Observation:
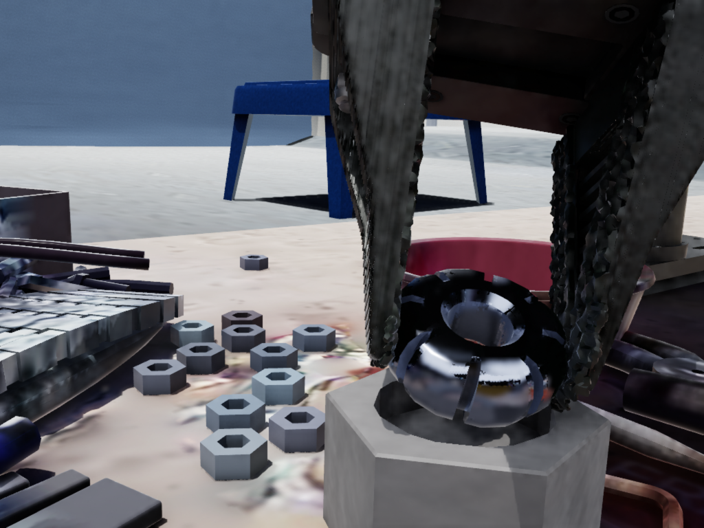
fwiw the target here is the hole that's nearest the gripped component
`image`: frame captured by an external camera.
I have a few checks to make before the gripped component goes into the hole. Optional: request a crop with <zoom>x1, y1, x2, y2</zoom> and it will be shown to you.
<zoom>320, 180, 640, 500</zoom>
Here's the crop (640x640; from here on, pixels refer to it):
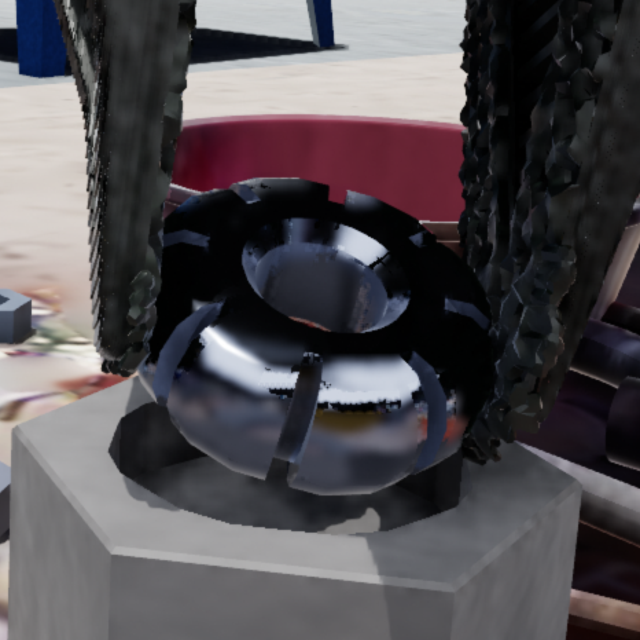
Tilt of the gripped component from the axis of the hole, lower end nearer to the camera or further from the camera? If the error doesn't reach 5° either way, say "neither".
further
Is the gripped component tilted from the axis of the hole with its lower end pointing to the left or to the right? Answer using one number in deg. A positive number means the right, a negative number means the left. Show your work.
Lower end at (293, 374)
10 mm back along its center line: (313, 309)
If it were straight, that would be at (298, 289)
The difference has a component of 16.5 px to the right
At about 9.23 px/mm, that's 16.5 / 9.23 = 1.8 mm
Its upper end leans asin(1.8 / 10) = 10° that way, so its lower end points to the left
So: -10
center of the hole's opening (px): (287, 451)
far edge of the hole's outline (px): (291, 388)
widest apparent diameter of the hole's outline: 366 px
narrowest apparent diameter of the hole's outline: 141 px
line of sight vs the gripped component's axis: 47°
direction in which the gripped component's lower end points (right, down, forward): [-0.13, 0.79, 0.60]
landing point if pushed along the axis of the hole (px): (288, 451)
